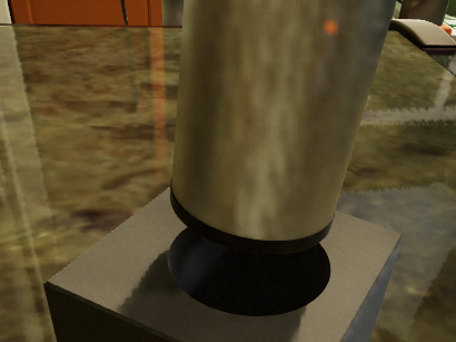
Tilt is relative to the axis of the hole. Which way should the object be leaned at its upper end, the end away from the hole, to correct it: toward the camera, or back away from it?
Toward the camera
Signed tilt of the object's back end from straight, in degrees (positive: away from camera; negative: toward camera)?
+2°
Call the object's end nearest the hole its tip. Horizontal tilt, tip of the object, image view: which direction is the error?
Left
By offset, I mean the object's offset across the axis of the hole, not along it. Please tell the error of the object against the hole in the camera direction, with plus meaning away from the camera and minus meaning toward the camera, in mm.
+2.0 mm
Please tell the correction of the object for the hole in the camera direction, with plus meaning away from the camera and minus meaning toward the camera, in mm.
-2.0 mm
